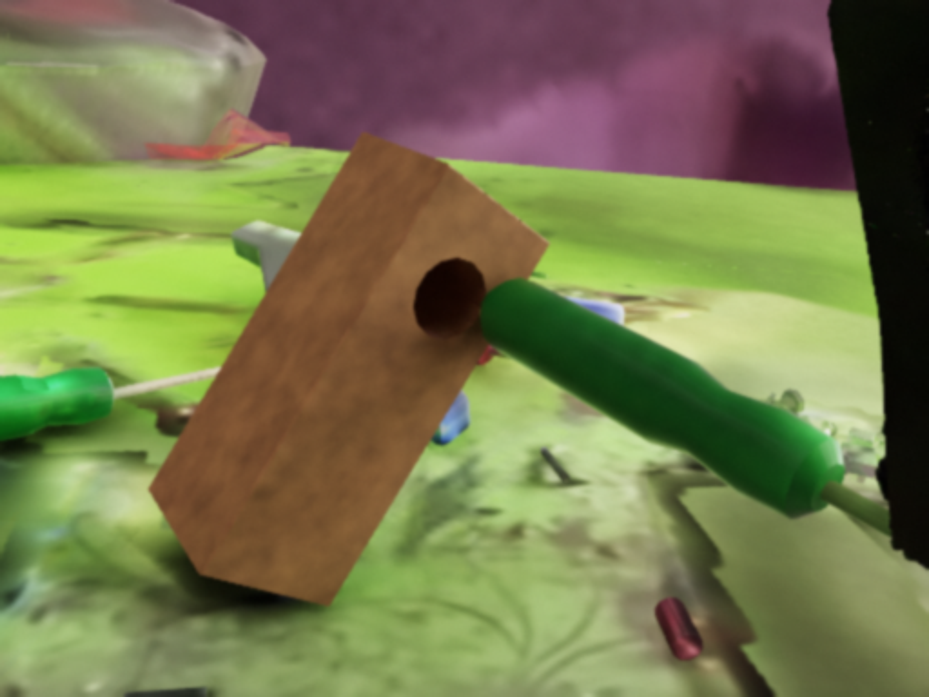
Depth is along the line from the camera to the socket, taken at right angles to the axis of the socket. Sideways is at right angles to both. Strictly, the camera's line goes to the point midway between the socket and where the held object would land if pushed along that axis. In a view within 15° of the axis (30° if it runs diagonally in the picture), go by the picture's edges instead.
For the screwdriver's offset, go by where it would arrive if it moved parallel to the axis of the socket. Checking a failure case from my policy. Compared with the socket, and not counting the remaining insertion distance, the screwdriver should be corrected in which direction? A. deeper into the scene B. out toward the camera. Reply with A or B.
B
